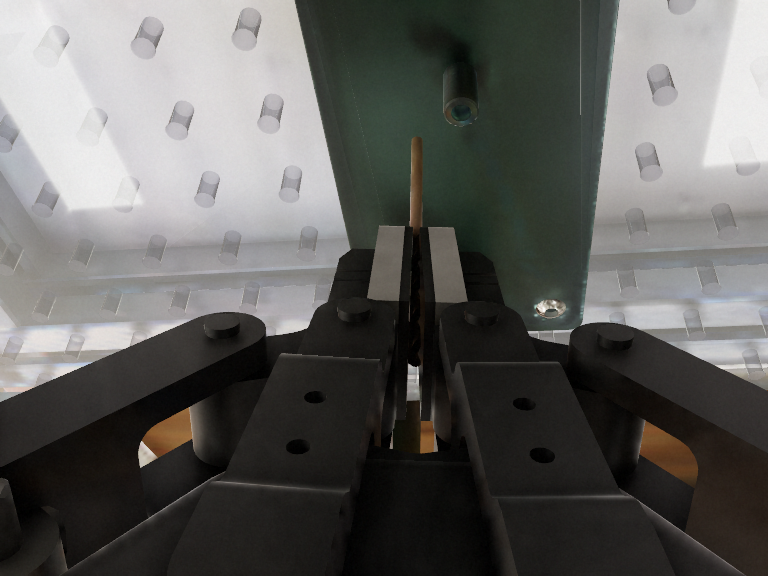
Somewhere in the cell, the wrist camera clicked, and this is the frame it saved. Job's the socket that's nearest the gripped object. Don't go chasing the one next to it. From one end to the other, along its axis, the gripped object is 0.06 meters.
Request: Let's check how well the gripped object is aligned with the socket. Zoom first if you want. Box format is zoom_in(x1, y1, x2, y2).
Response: zoom_in(330, 80, 490, 240)
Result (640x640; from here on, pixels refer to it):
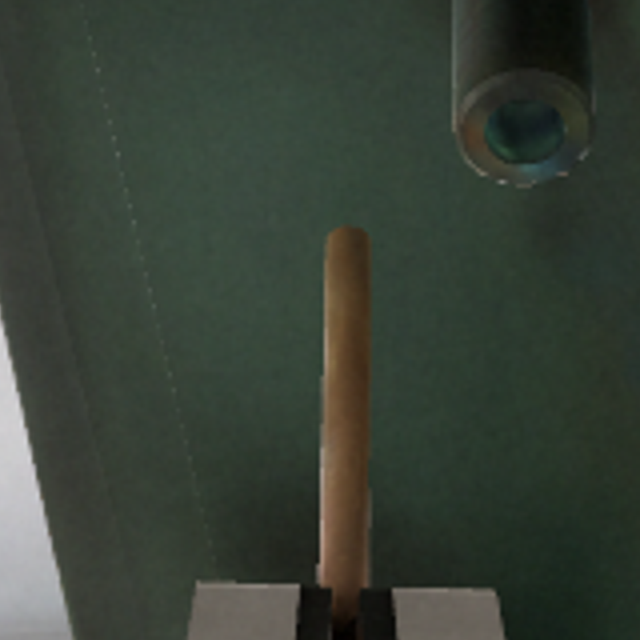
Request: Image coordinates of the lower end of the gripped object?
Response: [348, 240]
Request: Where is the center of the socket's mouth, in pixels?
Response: [525, 132]
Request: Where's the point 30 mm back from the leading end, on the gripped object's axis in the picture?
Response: [343, 637]
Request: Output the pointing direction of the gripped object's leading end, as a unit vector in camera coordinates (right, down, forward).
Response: [0.04, -0.77, 0.64]
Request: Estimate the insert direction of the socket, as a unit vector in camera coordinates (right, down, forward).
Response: [0.04, -0.76, 0.65]
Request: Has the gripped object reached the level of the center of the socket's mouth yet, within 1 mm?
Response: No
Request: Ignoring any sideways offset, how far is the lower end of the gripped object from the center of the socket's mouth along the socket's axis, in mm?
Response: 7.6 mm
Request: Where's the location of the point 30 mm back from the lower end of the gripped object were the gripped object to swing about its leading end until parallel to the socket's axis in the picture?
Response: [339, 631]
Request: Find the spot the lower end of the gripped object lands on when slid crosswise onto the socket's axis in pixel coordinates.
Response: [527, 217]
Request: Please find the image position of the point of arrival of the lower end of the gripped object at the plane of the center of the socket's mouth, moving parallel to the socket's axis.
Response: [351, 155]
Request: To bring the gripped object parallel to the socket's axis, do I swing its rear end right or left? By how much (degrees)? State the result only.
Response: 0 degrees
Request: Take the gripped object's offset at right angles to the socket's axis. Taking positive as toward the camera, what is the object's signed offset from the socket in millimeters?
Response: -1.3 mm
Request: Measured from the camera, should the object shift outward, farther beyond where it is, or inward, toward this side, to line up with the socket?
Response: Inward
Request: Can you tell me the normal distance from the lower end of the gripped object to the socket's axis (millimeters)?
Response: 9.9 mm
